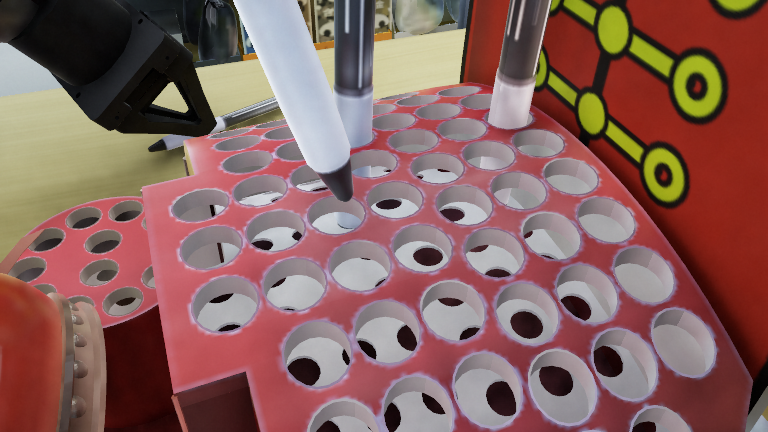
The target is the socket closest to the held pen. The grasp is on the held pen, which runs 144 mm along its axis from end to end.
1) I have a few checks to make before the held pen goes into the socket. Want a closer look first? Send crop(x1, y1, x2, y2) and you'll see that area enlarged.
crop(240, 70, 450, 280)
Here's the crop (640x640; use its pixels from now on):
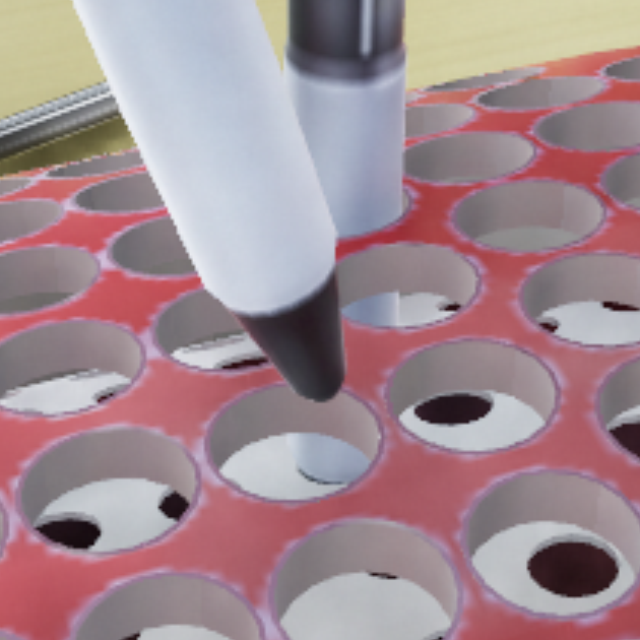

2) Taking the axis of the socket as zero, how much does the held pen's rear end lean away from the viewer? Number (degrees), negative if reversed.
-1

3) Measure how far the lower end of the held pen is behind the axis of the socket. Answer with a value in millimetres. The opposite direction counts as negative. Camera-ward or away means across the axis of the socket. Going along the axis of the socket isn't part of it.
2.0

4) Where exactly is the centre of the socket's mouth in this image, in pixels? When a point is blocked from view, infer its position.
[296, 441]

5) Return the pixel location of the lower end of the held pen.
[324, 391]

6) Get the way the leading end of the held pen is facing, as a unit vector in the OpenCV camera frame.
[0.26, 0.70, 0.66]

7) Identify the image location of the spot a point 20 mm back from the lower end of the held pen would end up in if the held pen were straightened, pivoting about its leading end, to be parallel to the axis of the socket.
[316, 168]

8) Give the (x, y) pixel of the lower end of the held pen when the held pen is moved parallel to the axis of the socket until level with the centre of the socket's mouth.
[326, 422]
